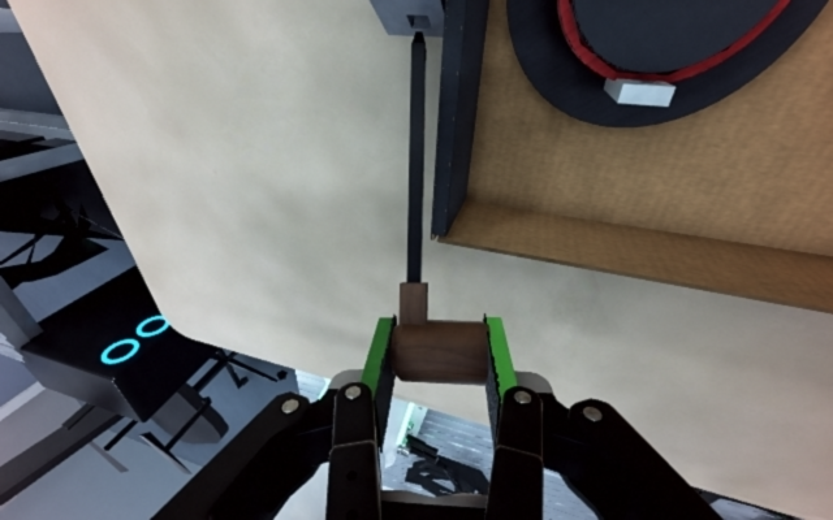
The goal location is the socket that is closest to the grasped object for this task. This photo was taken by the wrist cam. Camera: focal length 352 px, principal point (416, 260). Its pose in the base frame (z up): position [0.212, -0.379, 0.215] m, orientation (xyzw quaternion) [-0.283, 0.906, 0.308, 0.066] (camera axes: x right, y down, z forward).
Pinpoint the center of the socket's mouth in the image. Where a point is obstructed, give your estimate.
(419, 22)
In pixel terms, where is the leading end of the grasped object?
(419, 33)
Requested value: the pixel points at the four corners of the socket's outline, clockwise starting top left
(405, 14), (427, 15), (432, 29), (411, 28)
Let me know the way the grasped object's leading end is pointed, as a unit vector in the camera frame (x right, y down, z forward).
[0.02, -1.00, 0.01]
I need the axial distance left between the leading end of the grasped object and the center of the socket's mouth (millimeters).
3.0 mm
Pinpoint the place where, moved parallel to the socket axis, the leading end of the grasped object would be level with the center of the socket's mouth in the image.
(420, 26)
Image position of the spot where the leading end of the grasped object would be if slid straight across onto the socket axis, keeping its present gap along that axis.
(418, 29)
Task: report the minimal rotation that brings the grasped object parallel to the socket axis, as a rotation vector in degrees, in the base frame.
[-5, 3, -8]
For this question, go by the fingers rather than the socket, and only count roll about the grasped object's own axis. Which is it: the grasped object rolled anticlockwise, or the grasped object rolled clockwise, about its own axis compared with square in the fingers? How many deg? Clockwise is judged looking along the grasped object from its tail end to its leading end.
Hard to tell from this view: somewhere between 30 degrees clockwise and 6 degrees anticlockwise. I'd look again from closer, or from another side.
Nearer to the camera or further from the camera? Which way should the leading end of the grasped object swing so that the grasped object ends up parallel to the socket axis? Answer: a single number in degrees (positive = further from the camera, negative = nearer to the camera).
-6
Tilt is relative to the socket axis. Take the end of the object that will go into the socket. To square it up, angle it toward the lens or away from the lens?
Toward the lens
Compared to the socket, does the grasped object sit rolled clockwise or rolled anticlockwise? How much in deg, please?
Can't tell exactly from this view: probably between 33 degrees clockwise and 3 degrees anticlockwise. A closer look or another angle would help.
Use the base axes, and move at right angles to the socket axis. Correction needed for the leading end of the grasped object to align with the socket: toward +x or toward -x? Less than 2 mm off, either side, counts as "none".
none
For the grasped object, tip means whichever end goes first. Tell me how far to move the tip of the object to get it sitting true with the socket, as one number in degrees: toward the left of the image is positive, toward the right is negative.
-8°
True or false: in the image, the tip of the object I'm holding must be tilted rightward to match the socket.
True
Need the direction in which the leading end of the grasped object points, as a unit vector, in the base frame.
[0.54, -0.65, -0.54]
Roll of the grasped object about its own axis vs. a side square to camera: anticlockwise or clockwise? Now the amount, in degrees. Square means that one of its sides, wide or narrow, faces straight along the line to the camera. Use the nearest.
Unclear from this view: somewhere between 4 degrees clockwise and 33 degrees anticlockwise. I'd look again from closer, or from another side.
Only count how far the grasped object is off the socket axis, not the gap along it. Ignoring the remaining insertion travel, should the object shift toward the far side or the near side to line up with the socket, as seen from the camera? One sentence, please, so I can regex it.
It should shift toward the near side.
